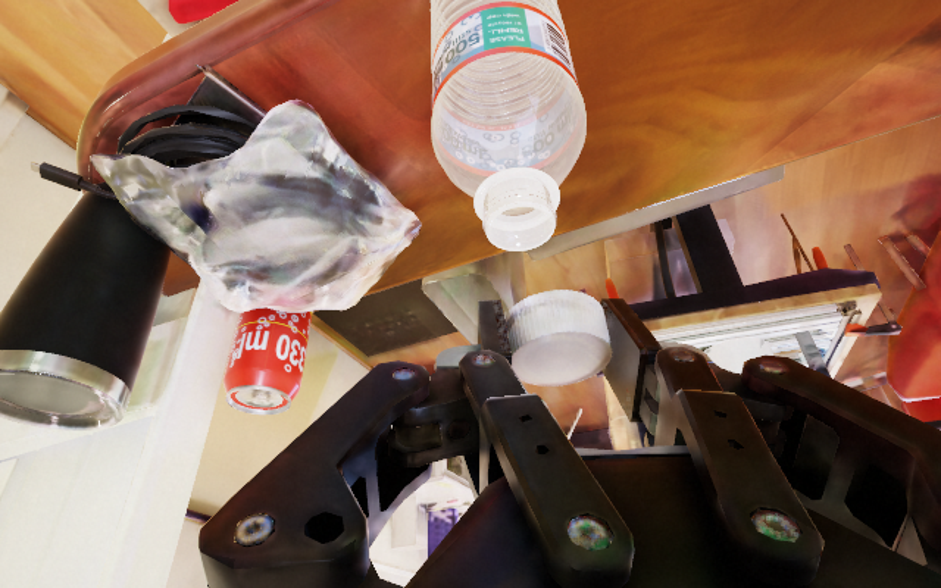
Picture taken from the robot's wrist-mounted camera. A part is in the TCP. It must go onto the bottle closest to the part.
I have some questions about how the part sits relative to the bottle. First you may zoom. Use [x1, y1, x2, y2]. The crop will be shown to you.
[430, 90, 710, 370]
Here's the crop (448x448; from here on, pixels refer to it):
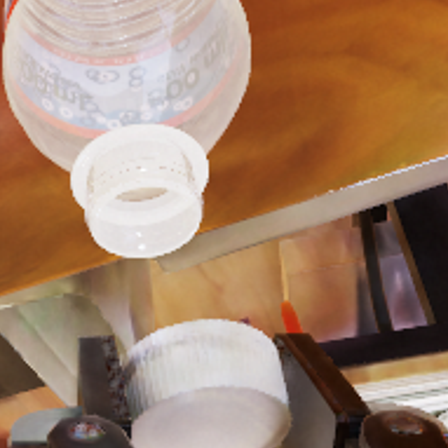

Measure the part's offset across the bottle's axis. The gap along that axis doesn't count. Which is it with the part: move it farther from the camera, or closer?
Move it farther from the camera, 5.3 mm.

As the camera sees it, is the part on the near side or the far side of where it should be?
the near side

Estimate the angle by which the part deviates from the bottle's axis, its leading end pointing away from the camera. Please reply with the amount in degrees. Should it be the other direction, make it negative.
4

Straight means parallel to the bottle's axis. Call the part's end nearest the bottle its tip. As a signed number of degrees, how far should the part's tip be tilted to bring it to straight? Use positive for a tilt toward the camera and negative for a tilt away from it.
+4°

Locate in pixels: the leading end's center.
(197, 368)

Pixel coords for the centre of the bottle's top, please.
(145, 222)

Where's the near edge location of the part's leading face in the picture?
(191, 318)

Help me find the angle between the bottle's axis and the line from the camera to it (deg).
48

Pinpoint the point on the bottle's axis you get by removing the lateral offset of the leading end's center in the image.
(165, 387)
